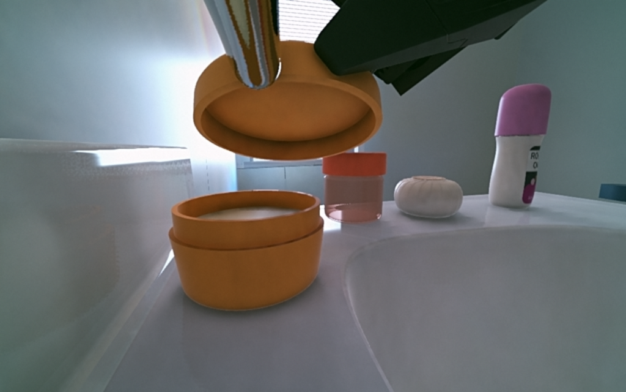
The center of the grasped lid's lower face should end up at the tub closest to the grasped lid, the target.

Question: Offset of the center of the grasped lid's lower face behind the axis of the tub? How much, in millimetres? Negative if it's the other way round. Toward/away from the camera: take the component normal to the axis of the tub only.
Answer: -15
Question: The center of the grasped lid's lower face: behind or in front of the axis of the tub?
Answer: in front
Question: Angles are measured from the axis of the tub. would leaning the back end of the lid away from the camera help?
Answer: no
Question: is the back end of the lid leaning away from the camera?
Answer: yes
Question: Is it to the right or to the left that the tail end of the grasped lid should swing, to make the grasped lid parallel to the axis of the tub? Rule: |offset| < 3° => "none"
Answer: none
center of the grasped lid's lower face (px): [291, 134]
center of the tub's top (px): [251, 201]
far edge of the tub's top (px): [254, 190]
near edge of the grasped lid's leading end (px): [302, 76]
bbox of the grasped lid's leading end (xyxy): [192, 76, 382, 161]
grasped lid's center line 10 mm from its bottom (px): [290, 111]
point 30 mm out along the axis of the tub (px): [247, 137]
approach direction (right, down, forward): [0.00, 0.98, 0.19]
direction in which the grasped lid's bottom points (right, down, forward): [0.05, 0.98, -0.17]
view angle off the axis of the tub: 78°
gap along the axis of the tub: 31 mm
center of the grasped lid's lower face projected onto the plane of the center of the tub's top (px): [292, 206]
